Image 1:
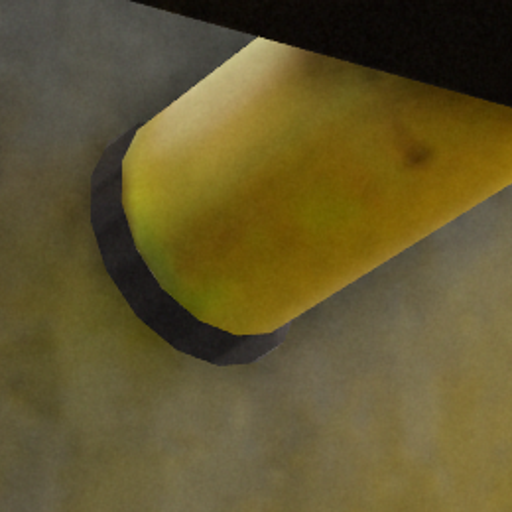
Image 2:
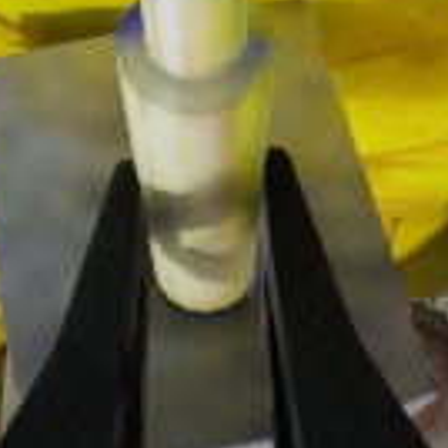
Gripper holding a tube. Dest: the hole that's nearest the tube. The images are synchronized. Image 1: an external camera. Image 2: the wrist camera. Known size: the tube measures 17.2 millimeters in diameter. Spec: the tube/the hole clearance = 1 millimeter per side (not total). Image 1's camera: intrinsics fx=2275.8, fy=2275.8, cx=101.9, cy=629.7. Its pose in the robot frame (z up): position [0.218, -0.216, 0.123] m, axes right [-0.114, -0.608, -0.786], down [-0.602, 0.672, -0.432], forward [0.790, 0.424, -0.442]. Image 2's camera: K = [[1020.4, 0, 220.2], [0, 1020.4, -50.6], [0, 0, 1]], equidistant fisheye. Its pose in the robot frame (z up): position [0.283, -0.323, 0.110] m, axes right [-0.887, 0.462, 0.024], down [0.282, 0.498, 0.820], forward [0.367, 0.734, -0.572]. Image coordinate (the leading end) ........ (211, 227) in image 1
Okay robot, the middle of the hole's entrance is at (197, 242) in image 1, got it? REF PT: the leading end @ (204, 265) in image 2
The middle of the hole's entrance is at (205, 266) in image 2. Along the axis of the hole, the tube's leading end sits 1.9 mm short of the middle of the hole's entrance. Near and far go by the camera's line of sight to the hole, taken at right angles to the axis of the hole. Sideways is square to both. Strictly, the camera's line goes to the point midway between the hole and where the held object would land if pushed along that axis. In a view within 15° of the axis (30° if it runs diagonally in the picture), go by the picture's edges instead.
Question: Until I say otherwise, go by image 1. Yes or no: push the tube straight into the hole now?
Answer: Yes. It's lined up and straight, so push it straight in.
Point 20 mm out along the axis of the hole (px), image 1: (385, 112)
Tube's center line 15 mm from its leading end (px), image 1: (353, 129)
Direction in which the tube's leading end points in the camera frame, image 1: [-0.60, 0.31, 0.74]
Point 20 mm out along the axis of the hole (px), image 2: (206, 230)
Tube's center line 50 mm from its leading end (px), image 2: (200, 147)
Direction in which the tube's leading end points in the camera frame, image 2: [0.00, 0.58, 0.81]
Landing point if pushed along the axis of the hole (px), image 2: (204, 268)
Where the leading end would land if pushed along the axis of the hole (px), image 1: (195, 238)
